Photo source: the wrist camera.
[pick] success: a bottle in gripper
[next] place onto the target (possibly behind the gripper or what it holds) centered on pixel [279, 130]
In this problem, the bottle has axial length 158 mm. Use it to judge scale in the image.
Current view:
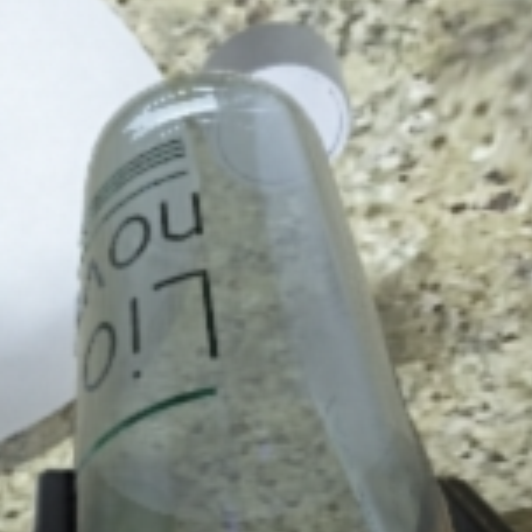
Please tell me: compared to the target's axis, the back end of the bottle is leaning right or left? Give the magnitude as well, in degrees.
Left, 1 degree

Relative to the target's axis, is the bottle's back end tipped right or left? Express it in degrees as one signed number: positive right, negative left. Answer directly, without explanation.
-1

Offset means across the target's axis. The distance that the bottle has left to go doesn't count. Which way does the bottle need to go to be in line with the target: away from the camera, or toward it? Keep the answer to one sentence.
It needs to go toward the camera.

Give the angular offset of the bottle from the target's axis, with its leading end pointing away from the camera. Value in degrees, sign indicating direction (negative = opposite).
-5

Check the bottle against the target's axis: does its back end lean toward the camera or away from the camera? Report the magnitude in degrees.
Away, 5 degrees
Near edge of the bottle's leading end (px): [177, 71]
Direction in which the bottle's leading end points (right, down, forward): [0.02, -0.71, 0.71]
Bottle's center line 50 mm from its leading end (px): [223, 317]
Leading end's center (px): [203, 171]
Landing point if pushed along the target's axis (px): [201, 161]
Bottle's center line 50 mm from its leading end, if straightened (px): [224, 299]
